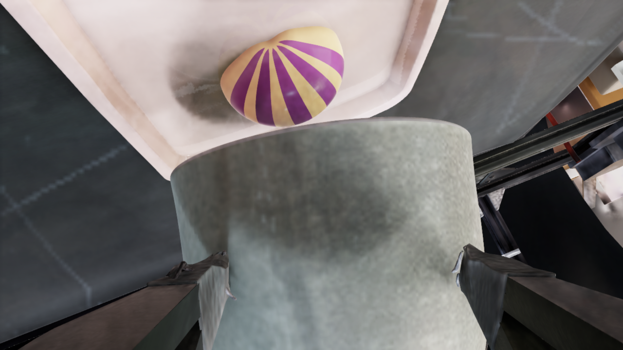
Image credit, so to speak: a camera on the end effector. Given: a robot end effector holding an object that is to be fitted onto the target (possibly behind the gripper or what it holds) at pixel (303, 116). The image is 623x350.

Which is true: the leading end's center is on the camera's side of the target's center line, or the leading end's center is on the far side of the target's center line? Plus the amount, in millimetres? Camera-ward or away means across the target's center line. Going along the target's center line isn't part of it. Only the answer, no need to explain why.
Far side, 4.6 mm

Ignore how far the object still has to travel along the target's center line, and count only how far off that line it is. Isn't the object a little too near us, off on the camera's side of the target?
No

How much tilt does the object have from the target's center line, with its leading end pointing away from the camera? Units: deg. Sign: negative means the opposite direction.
-7

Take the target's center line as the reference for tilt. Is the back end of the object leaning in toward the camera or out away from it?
away

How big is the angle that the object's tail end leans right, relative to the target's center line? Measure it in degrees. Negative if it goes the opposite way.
-15

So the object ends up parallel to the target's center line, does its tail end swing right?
Yes
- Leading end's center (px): x=321, y=162
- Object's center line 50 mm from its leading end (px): x=338, y=280
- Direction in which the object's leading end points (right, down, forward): [-0.13, -0.97, 0.19]
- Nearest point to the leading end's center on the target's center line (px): x=321, y=158
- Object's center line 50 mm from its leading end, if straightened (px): x=369, y=271
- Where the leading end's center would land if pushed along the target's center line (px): x=304, y=121
